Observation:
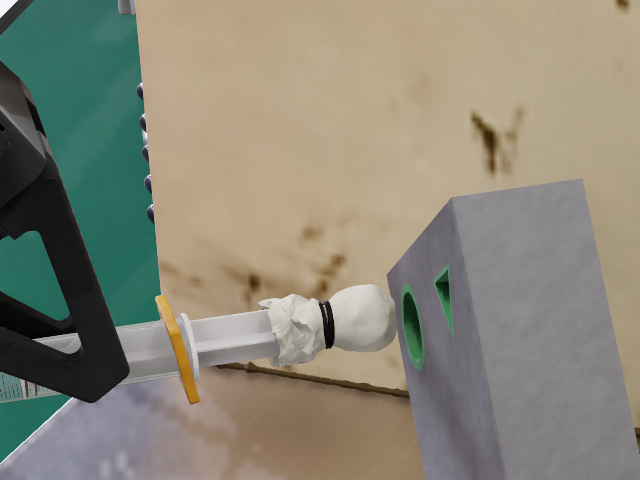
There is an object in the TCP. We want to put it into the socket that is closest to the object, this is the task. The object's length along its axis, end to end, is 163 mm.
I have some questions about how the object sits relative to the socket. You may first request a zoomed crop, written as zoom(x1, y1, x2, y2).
zoom(180, 180, 480, 480)
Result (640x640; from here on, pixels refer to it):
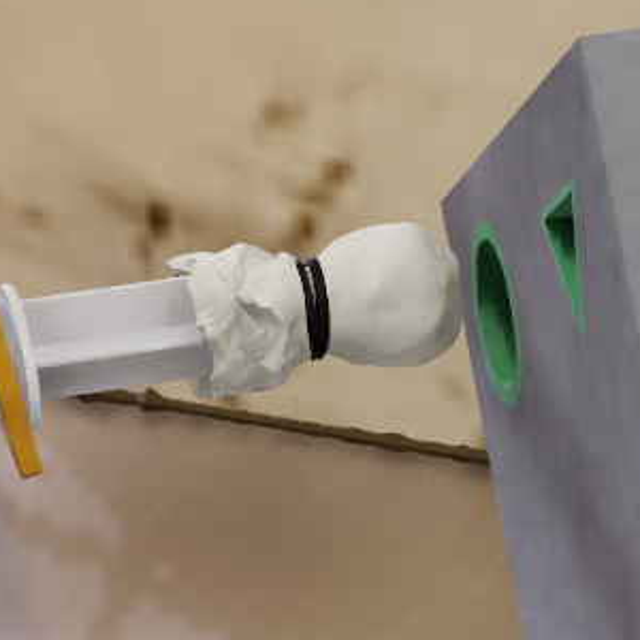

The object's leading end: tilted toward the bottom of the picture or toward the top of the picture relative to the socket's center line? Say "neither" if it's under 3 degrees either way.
neither

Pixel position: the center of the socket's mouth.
[496, 315]

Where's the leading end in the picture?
[458, 288]

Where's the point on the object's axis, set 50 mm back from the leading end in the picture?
[88, 344]

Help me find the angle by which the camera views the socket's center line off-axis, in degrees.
78 degrees

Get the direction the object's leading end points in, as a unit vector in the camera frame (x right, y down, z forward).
[0.97, -0.14, 0.18]

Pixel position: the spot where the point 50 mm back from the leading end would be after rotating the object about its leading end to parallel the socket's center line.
[88, 345]

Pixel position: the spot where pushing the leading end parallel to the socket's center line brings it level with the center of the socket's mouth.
[485, 284]

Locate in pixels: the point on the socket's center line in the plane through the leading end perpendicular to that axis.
[468, 319]
